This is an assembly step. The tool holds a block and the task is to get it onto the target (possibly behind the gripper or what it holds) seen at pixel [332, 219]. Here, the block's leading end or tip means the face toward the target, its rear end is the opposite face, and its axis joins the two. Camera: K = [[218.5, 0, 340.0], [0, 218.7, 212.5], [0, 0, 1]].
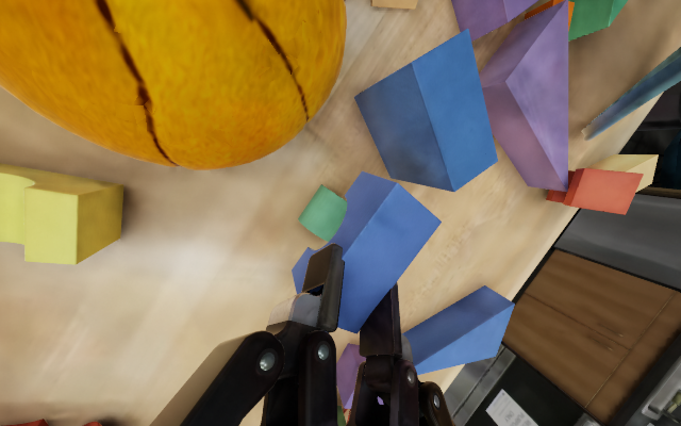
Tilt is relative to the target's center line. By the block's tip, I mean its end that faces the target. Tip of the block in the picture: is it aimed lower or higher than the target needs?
higher
